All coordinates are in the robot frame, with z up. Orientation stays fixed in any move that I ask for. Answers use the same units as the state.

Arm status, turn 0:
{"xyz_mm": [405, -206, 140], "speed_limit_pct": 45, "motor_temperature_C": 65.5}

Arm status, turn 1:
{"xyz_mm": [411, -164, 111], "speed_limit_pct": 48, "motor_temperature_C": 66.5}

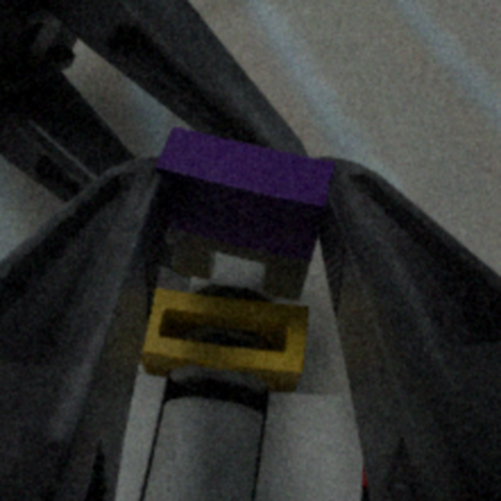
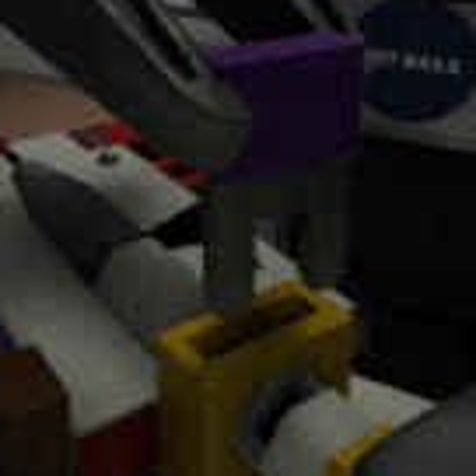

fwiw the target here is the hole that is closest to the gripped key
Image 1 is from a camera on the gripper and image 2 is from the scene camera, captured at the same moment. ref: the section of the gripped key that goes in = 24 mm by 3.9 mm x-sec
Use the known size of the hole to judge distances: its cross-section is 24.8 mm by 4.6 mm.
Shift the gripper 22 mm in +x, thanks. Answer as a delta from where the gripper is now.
[22, 0, 0]

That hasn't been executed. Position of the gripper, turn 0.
[405, -206, 140]
